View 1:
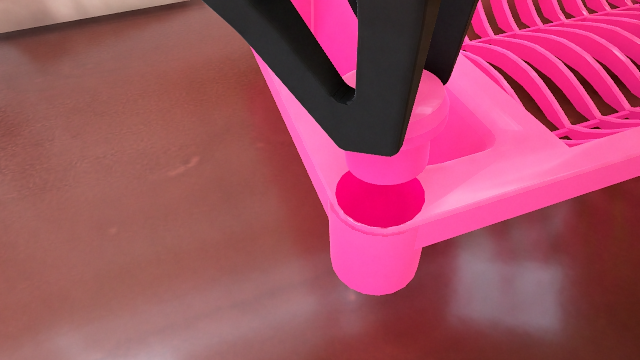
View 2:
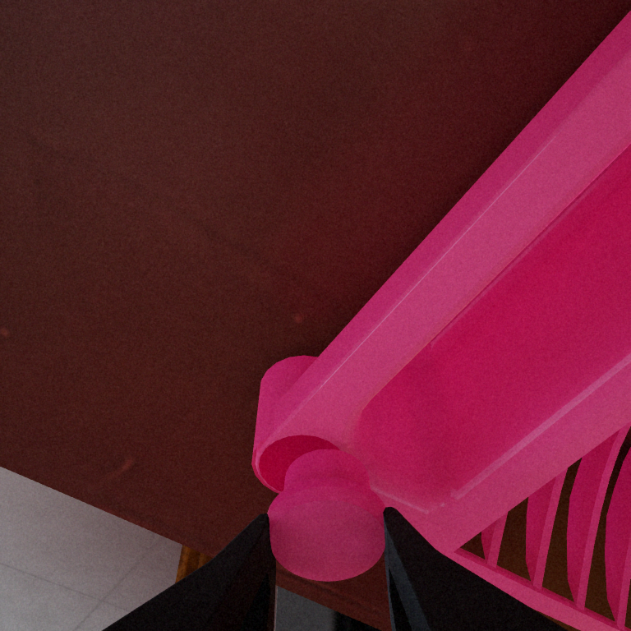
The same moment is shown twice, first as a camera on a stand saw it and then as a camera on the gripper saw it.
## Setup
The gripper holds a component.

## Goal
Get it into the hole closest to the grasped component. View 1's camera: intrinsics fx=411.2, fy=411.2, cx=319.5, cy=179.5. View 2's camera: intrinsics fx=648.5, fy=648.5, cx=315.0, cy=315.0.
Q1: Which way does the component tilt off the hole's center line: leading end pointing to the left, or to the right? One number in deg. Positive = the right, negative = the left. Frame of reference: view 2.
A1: 0
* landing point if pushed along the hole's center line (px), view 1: x=384, y=175
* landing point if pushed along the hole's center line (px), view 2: x=326, y=460
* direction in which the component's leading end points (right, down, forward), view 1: [0.12, 0.72, 0.68]
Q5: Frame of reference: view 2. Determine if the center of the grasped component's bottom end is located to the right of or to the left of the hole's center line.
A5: right
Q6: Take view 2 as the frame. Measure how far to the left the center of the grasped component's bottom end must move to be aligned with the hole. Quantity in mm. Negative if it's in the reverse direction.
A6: 6
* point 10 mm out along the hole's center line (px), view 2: x=302, y=495
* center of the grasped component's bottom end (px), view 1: x=386, y=156
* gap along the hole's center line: 7 mm
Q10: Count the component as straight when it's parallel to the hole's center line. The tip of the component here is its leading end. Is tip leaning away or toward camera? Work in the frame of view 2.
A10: away
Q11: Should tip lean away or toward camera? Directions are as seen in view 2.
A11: toward
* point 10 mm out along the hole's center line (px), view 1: x=382, y=166
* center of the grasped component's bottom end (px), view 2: x=327, y=481
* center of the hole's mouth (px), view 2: x=302, y=466
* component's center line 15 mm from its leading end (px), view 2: x=327, y=526
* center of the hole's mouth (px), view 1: x=379, y=192
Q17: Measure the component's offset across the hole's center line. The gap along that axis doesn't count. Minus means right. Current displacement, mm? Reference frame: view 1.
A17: -1 mm
